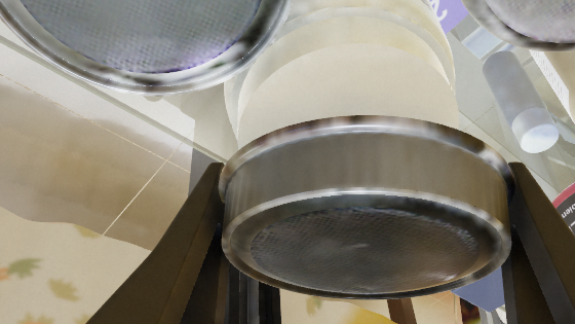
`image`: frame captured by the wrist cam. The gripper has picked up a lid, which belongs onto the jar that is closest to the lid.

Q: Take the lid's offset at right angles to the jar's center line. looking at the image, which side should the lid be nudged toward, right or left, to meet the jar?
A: left
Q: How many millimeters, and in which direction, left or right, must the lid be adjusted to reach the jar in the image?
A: 0.8 mm, left
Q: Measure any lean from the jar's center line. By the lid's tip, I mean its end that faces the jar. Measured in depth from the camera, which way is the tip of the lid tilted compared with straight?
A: Toward the camera
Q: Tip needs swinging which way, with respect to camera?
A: Away from the camera.
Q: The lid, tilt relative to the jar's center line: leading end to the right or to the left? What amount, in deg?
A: 10° right
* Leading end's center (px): x=363, y=199
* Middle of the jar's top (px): x=348, y=141
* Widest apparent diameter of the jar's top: 224 px
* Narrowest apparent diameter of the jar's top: 168 px
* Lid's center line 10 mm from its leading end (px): x=363, y=236
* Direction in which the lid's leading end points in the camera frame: [0.04, -0.89, 0.46]
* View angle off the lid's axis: 63°
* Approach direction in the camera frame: [-0.08, -0.72, 0.69]
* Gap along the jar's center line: 23.1 mm
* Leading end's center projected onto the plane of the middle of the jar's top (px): x=351, y=138
